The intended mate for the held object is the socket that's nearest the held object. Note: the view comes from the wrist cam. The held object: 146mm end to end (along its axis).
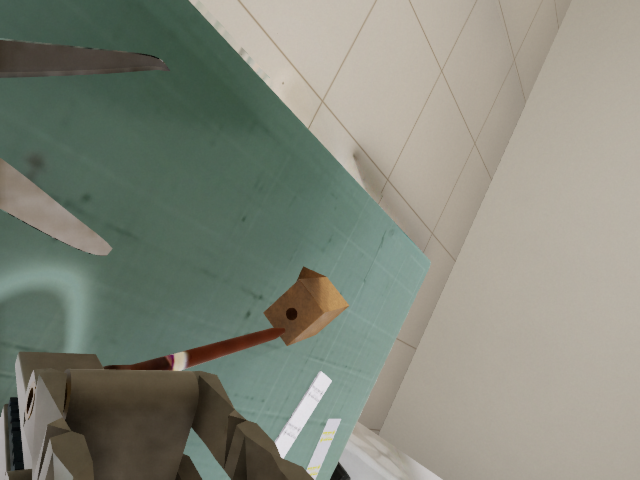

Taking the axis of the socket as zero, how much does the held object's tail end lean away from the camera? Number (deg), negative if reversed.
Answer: -0.6
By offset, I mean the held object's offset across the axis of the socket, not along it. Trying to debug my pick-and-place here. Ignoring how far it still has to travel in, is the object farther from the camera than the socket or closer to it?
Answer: Farther
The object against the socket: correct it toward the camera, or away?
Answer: toward the camera
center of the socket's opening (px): (291, 314)
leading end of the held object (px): (282, 330)
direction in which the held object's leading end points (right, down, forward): [0.36, 0.05, 0.93]
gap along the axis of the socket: 11 mm
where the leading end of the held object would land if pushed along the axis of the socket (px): (290, 328)
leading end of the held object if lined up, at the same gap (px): (283, 315)
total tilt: 0.6°
